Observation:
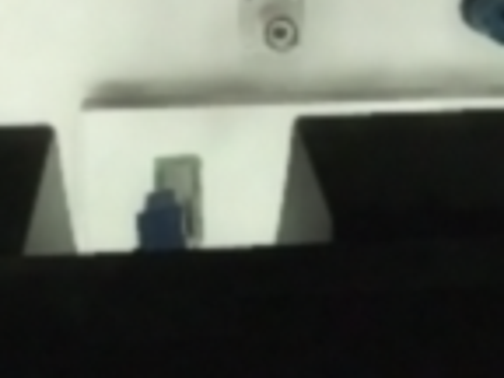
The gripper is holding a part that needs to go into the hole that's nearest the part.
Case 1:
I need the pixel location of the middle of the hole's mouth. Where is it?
[178, 200]
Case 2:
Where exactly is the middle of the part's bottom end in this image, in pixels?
[166, 231]
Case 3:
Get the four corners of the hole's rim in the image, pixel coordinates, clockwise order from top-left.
[163, 164], [192, 163], [194, 236], [165, 237]
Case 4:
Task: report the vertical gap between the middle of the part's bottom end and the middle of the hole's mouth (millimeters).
29.8
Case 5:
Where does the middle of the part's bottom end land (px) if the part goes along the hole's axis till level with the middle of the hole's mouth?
[164, 168]
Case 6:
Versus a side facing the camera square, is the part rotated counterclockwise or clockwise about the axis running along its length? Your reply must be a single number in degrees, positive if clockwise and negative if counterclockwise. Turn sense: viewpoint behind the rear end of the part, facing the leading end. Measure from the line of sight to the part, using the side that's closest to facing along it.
-8
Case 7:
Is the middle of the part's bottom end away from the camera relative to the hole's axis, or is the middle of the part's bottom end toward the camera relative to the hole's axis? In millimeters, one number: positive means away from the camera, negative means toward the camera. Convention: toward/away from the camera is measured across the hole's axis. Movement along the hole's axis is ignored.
-8.9
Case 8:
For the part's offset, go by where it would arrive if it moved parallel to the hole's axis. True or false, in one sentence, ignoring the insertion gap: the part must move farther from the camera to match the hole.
True, it must move farther from the camera.
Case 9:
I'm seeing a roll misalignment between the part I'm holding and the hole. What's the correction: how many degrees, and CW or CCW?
9° CW
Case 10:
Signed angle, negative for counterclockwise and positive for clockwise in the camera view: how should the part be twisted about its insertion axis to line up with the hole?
9°
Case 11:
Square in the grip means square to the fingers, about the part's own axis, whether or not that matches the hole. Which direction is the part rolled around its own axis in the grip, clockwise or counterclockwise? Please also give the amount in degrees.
8° counterclockwise
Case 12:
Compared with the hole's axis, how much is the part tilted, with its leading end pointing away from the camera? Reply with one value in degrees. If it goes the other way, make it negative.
1
